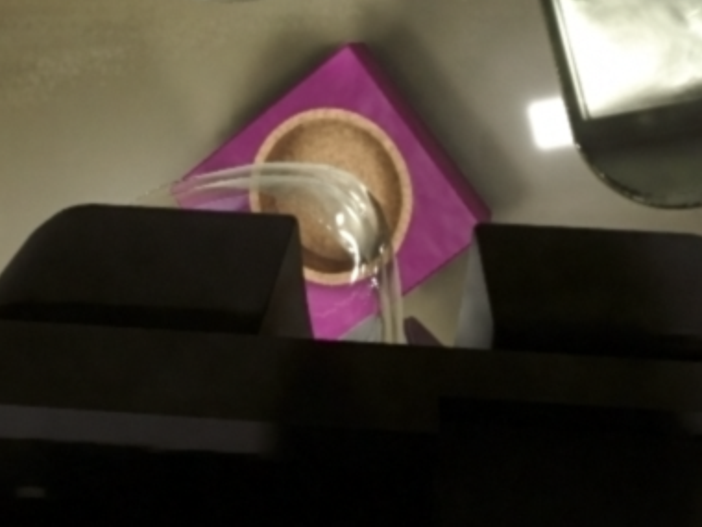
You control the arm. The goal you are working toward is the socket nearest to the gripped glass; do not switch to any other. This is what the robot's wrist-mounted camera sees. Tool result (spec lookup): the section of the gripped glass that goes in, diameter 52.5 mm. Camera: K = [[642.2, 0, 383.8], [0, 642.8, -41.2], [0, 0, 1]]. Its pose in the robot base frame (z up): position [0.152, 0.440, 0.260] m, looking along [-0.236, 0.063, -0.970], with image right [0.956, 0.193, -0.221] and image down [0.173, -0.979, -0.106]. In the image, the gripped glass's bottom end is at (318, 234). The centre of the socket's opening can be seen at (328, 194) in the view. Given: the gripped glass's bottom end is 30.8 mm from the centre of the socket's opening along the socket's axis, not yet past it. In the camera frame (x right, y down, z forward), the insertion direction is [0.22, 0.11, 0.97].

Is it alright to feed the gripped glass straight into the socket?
No. Tilt the gripped glass's rear end 3° to the left and 3° toward the top of the picture, pivoting on its leading end. Shift the gripped glass 7 mm to the left and 4 mm toward the top of the picture. Then slide it straight in.
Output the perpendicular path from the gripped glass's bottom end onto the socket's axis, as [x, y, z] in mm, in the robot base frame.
[-7.3, 3.0, 0.0]
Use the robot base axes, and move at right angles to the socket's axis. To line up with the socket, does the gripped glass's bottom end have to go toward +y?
yes
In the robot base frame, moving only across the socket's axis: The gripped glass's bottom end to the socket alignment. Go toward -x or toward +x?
-x
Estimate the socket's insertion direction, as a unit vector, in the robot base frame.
[0.00, 0.00, -1.00]
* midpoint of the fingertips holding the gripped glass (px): (389, 333)
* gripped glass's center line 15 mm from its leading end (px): (305, 252)
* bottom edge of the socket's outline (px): (327, 273)
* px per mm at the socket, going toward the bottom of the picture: 2.8
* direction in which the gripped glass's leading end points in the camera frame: [0.16, 0.06, 0.98]
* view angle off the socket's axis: 22°
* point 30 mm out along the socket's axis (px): (300, 217)
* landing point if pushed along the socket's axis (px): (345, 208)
